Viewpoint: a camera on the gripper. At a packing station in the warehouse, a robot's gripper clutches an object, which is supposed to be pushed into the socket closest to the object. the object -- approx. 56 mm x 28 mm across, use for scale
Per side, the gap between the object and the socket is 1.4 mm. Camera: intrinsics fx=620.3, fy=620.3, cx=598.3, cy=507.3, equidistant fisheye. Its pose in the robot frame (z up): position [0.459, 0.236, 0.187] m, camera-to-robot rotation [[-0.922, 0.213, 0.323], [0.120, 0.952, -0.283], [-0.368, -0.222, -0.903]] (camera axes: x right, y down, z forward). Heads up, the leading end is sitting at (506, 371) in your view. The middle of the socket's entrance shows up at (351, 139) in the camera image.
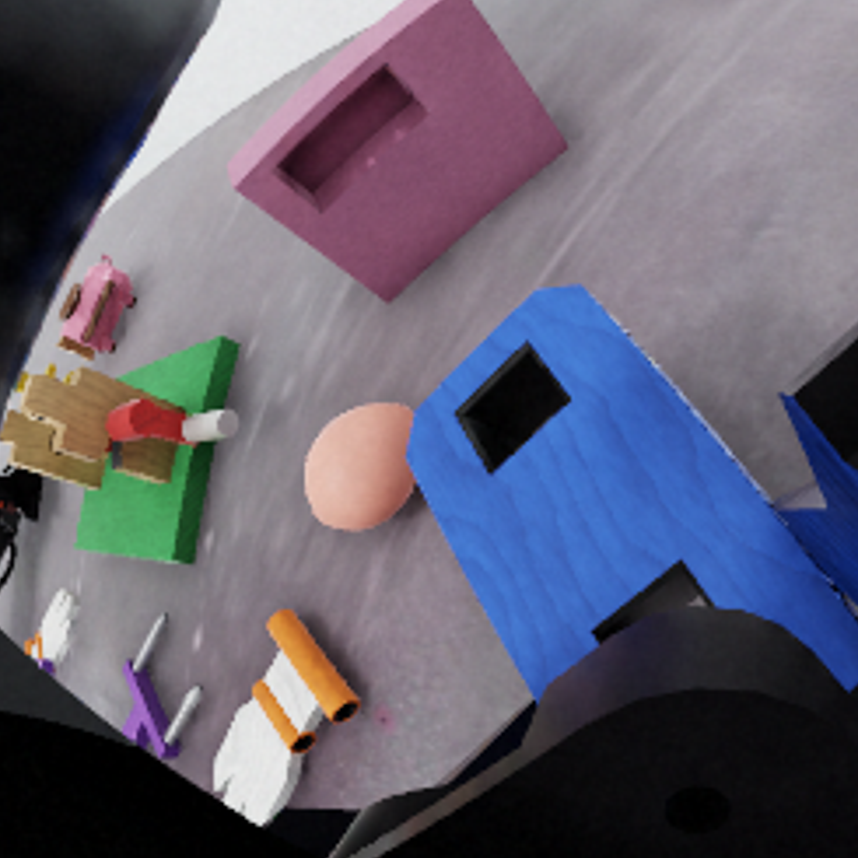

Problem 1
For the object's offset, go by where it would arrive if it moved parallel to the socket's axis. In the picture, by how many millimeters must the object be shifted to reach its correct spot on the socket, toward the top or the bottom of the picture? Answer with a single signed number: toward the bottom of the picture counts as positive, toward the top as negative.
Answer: -9 mm

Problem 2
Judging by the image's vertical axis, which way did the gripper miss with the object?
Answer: Down

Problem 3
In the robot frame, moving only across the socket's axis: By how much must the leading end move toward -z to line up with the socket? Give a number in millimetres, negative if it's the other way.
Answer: -8

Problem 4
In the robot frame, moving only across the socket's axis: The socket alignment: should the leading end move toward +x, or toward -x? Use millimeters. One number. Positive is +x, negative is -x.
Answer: -4

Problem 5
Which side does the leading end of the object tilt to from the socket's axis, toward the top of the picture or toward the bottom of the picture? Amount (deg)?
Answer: 0°

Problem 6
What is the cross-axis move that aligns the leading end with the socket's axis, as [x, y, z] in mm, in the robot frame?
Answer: [-4.4, -2.3, 8.0]

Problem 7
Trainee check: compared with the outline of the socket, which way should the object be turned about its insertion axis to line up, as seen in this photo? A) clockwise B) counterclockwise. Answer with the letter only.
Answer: A

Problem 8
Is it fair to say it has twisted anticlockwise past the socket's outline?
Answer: Yes

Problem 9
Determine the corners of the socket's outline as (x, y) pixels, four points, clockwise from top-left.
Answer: (269, 172), (386, 62), (431, 113), (322, 213)

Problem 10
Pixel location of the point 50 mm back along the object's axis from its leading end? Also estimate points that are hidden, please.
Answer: (615, 530)

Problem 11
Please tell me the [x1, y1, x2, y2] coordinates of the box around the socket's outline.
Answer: [269, 62, 431, 213]

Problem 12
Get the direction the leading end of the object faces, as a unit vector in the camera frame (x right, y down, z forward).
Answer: [-0.52, -0.75, 0.40]

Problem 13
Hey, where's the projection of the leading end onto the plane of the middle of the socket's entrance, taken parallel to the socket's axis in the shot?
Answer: (354, 160)

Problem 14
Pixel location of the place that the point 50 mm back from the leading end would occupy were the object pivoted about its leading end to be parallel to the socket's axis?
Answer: (619, 528)
